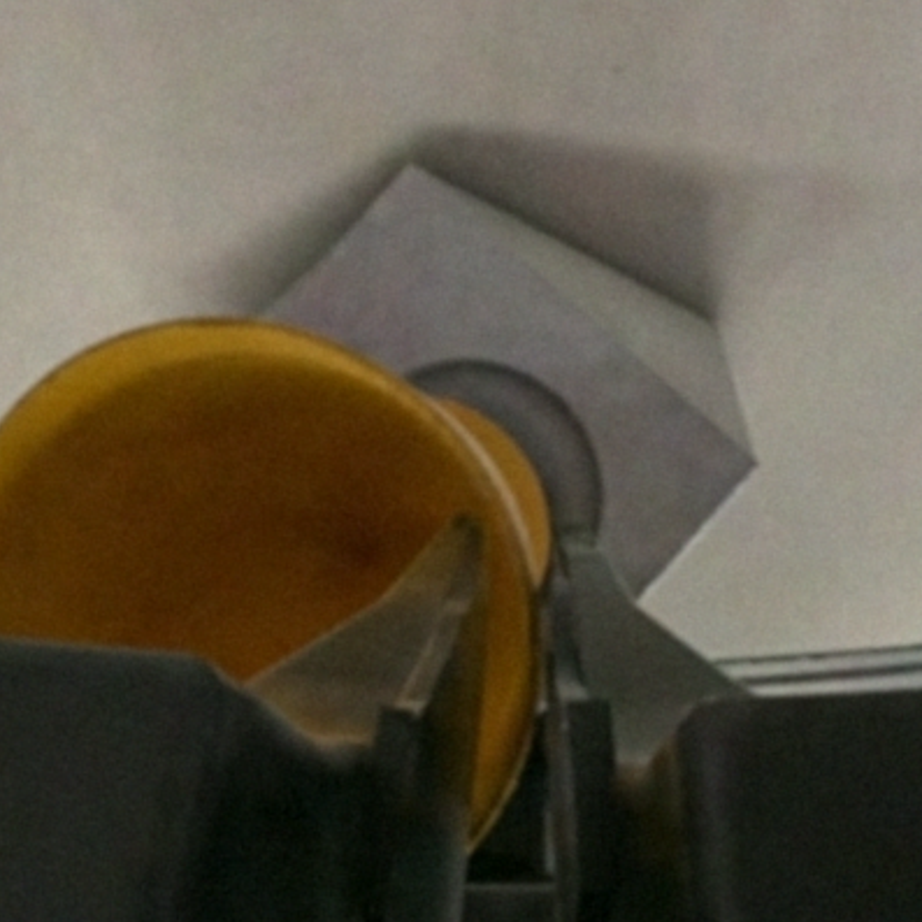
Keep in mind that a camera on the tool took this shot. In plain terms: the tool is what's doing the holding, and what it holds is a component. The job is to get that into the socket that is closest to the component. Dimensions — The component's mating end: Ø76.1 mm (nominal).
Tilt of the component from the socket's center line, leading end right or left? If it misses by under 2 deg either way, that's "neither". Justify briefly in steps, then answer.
Leading end at (410, 533)
50 mm back along its center line: (376, 552)
If it were straight, that would be at (361, 543)
The difference has a component of 14.4 px right
At about 4.19 px/mm, that's 14.4 / 4.19 = 3.4 mm
Its rear end leans asin(3.4 / 50) = 4° that way, so its leading end points left
=> left
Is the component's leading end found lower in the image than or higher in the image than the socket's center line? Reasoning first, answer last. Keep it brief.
Leading end at (410, 533), socket at (463, 496)
Gap along the axis ≈ 10.9 mm
Pushed straight in, it lands at (418, 531)
Its miss has a component of 35.9 px down in the image
Scale that way ≈ 3.52 px/mm
Offset = 35.9 / 3.52 = 10.2 mm
=> lower
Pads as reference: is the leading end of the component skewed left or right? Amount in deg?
right, 2 deg
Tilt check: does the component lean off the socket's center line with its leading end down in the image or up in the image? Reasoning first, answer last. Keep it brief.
Leading end at (410, 533)
50 mm back along its center line: (376, 552)
If it were straight, that would be at (361, 543)
The difference has a component of 7.8 px down in the image
At about 4.33 px/mm, that's 7.8 / 4.33 = 1.8 mm
Its rear end leans asin(1.8 / 50) = 2° that way, so its leading end points up in the image
=> up
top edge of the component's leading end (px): (410, 395)
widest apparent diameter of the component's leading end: 276 px
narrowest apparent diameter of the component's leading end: 268 px
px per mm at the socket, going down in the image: 3.5
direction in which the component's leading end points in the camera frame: [0.05, 0.08, 1.00]
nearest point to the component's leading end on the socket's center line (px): (456, 497)
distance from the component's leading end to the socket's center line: 16.4 mm
